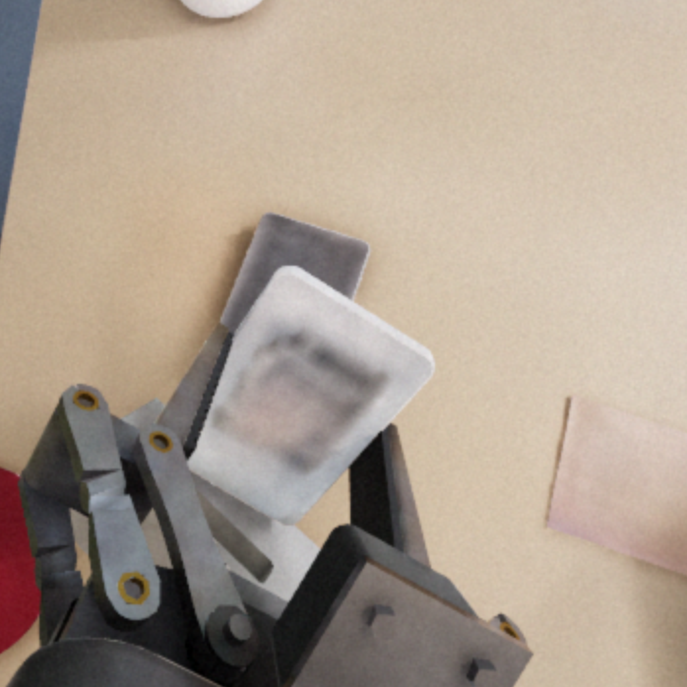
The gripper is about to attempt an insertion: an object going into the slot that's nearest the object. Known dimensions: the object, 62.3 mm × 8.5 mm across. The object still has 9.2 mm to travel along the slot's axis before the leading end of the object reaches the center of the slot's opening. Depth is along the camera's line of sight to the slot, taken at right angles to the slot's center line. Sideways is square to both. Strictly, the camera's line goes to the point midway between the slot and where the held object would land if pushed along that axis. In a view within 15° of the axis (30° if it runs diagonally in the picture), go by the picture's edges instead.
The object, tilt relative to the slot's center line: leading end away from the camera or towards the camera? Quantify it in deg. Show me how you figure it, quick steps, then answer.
Leading end at [226, 485]
50 mm back along its center line: [294, 399]
If it were straight, that would be at [291, 398]
The difference has a component of 0.7 px away from the camera
At about 1.42 px/mm, that's 0.7 / 1.42 = 0.5 mm
Its back end leans asin(0.5 / 50) = 1° that way, so its leading end points towards the camera
Answer: 1° towards

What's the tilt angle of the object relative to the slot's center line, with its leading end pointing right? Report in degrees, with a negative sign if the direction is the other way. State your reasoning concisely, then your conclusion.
Leading end at [226, 485]
50 mm back along its center line: [294, 399]
If it were straight, that would be at [291, 398]
The difference has a component of 2.5 px right
At about 2.81 px/mm, that's 2.5 / 2.81 = 0.9 mm
Its back end leans asin(0.9 / 50) = 1° that way, so its leading end points left
Answer: -1

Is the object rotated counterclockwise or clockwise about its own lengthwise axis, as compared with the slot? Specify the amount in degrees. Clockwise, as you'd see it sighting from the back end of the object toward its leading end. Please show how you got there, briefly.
Across its leading end, its midline runs from [164, 448] to [287, 521]
Matched to the slot, that would run from [175, 435] to [281, 538]
So it's rolled about 19° counterclockwise
Answer: 19° counterclockwise

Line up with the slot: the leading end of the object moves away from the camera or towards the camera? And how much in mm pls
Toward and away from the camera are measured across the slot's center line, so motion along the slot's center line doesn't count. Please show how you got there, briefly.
Leading end at [226, 485], slot at [205, 513]
Gap along the axis ≈ 9.2 mm
Pushed straight in, it lands at [216, 499]
Its miss has a component of 17.7 px away from the camera
Scale that way ≈ 1.83 px/mm
Offset = 17.7 / 1.83 = 9.7 mm
Answer: 9.7 mm towards
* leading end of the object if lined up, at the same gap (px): [216, 499]
